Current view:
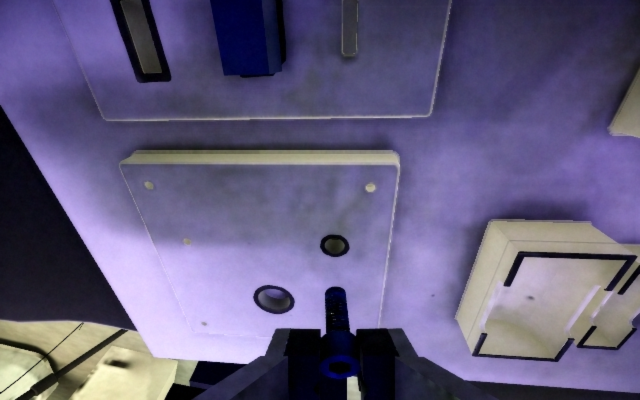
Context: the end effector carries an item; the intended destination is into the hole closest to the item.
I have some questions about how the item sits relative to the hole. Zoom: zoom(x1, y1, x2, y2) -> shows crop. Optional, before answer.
zoom(260, 200, 420, 360)
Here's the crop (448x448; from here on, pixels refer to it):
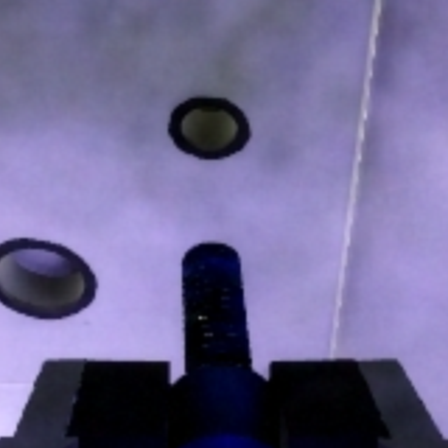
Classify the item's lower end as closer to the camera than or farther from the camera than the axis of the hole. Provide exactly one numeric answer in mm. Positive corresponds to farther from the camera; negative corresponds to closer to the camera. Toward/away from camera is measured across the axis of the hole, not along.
+9
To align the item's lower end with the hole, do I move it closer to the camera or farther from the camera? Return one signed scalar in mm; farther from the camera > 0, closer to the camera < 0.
-9
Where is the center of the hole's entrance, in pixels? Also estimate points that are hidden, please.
[208, 129]
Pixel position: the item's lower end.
[210, 259]
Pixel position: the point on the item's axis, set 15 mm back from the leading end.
[216, 357]
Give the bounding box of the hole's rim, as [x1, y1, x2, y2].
[181, 106, 236, 150]
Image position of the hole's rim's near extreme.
[209, 106]
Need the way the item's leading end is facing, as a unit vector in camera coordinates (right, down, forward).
[0.00, -0.49, 0.87]
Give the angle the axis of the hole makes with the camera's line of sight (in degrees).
40
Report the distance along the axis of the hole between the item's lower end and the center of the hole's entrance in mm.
18 mm
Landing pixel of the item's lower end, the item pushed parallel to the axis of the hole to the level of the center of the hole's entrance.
[214, 170]
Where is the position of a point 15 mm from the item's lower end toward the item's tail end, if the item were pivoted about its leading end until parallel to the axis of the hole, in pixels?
[206, 357]
